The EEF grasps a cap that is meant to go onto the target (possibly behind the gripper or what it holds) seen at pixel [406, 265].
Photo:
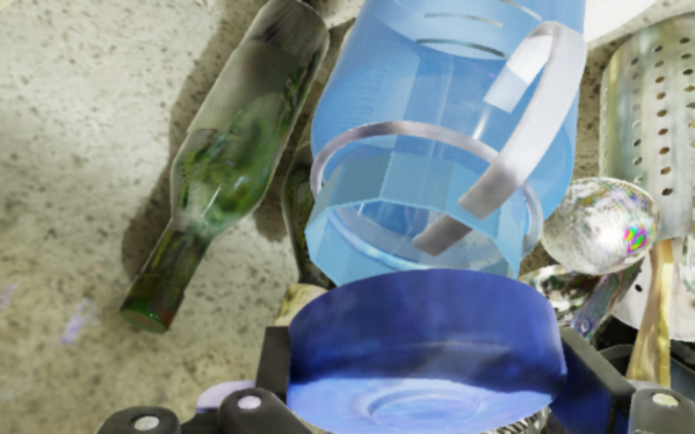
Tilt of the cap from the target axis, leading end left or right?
Left
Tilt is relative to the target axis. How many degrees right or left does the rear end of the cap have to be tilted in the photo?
16° left.
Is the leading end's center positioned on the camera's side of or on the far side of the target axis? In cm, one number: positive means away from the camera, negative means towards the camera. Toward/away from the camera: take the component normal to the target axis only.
-0.51
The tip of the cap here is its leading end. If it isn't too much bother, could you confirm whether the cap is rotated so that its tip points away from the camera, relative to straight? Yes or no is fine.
Yes
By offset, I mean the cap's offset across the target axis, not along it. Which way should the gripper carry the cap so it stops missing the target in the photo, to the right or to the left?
It should carry it to the left.
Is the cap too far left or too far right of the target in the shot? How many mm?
Right, 8.1 mm
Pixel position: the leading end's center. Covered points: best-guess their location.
[419, 332]
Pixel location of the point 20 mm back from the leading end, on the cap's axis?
[427, 403]
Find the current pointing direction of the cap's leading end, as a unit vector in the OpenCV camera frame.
[-0.02, -0.80, 0.60]
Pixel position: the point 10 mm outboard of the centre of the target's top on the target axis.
[399, 293]
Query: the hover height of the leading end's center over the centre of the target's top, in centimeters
2.28 cm
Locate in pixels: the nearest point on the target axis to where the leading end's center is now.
[390, 332]
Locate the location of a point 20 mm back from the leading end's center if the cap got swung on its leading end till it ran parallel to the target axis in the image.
[405, 401]
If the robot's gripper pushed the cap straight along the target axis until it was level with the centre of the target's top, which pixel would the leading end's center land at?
[434, 263]
